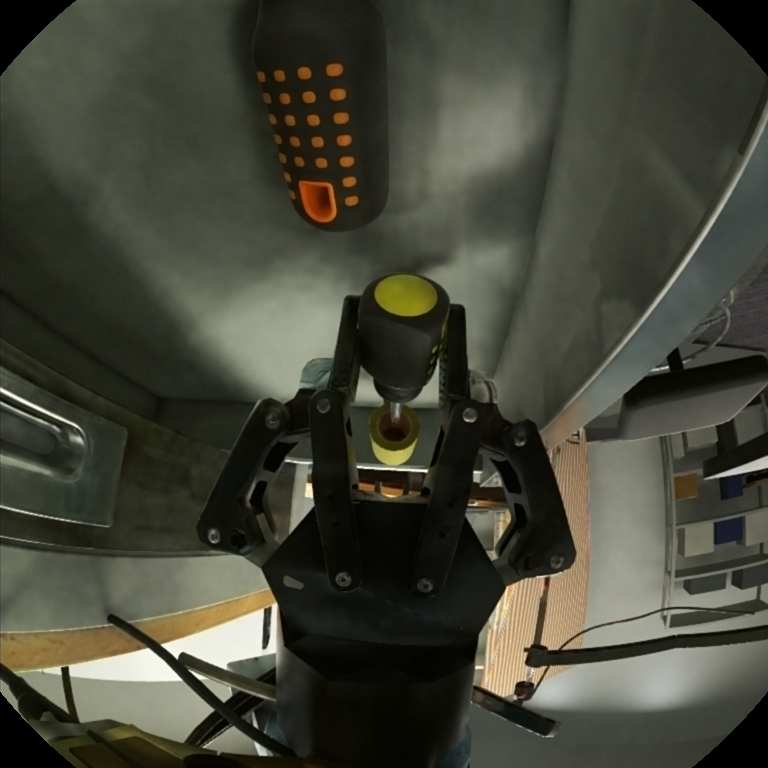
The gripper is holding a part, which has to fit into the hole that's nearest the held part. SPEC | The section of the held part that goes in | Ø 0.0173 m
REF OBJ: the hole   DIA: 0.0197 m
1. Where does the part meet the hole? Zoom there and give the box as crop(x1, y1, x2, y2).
crop(350, 330, 470, 450)
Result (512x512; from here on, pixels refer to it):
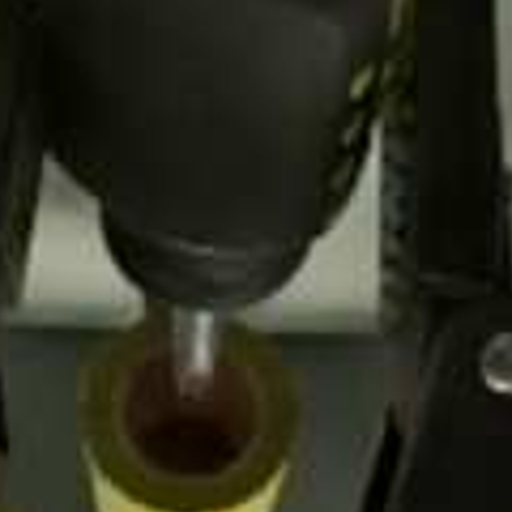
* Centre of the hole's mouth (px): (190, 410)
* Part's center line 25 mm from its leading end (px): (200, 298)
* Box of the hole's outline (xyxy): [123, 347, 256, 475]
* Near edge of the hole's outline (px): (185, 475)
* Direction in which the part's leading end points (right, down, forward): [-0.01, 0.53, 0.85]
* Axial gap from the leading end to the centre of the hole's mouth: 13 mm
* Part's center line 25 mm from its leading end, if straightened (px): (196, 329)
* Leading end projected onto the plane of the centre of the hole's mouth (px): (190, 413)
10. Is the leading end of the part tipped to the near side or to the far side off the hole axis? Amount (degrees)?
10 degrees to the near side
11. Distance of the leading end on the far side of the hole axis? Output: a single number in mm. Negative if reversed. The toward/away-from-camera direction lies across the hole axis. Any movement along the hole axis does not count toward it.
0
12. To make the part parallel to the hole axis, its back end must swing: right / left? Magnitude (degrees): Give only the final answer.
0 degrees
